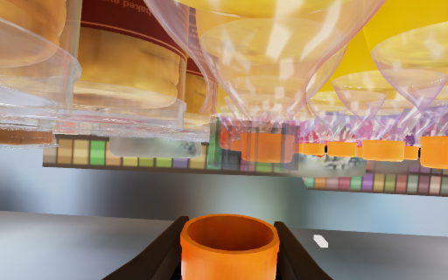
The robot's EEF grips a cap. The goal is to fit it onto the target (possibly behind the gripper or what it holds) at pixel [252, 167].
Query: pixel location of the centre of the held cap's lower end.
[230, 230]
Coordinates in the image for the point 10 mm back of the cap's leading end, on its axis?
[228, 260]
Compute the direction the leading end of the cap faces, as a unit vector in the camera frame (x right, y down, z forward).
[0.05, -0.99, -0.11]
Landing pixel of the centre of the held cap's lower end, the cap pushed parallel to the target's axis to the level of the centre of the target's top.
[233, 165]
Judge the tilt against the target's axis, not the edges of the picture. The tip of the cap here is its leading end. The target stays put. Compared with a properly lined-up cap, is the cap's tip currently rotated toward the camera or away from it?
The tip is rotated 8° toward the camera.
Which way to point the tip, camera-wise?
Away from the camera.
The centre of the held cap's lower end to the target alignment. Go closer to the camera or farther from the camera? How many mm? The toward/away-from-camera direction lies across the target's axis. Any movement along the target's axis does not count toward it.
Hard to tell from this view: probably between 15.0 mm closer and 2.0 mm farther. A closer look or another angle would help.
